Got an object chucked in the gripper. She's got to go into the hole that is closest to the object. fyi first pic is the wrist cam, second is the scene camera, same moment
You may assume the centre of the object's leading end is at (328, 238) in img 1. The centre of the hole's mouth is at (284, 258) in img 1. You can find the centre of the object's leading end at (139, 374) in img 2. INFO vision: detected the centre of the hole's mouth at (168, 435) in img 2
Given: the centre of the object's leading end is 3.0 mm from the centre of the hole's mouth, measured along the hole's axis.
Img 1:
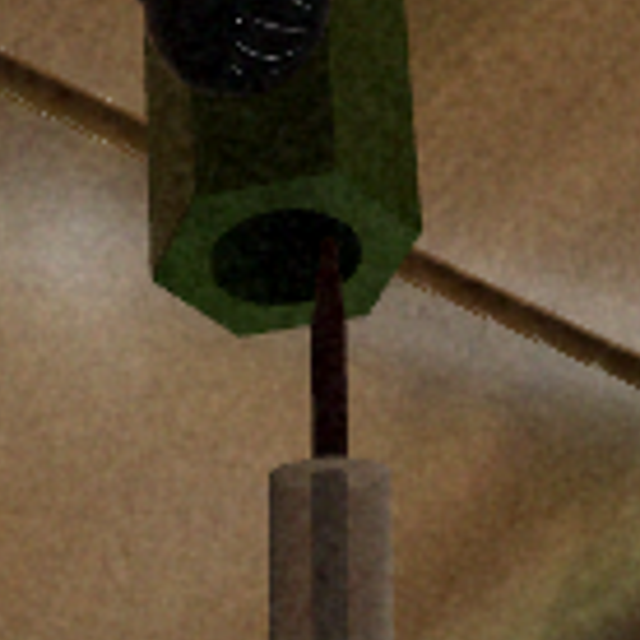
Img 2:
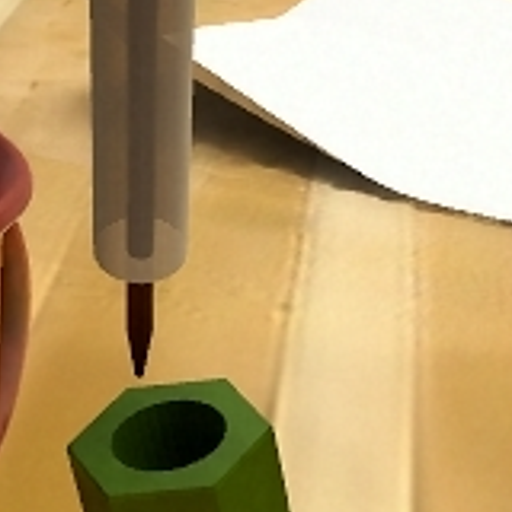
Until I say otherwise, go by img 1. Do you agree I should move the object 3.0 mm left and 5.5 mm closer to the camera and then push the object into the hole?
No. That move goes the wrong way. Tilt the object's rear end 3 deg right and 18 deg closer to the camera, pivoting on its leading end. Shift the object 3.0 mm left and 5.5 mm farther from the camera. Then push it straight in.
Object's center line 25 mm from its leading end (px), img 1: (330, 607)
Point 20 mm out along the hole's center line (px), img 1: (297, 505)
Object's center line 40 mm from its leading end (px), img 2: (142, 29)
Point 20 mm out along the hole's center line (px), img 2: (124, 246)
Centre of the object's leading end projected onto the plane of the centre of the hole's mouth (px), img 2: (145, 400)
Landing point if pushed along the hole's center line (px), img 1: (326, 202)
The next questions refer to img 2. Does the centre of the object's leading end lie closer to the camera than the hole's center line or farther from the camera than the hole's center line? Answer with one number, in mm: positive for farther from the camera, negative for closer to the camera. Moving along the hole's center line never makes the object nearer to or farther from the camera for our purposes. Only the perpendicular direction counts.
+6.1
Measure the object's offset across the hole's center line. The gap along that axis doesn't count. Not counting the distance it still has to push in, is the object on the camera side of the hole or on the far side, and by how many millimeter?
On the far side, 6.1 mm.
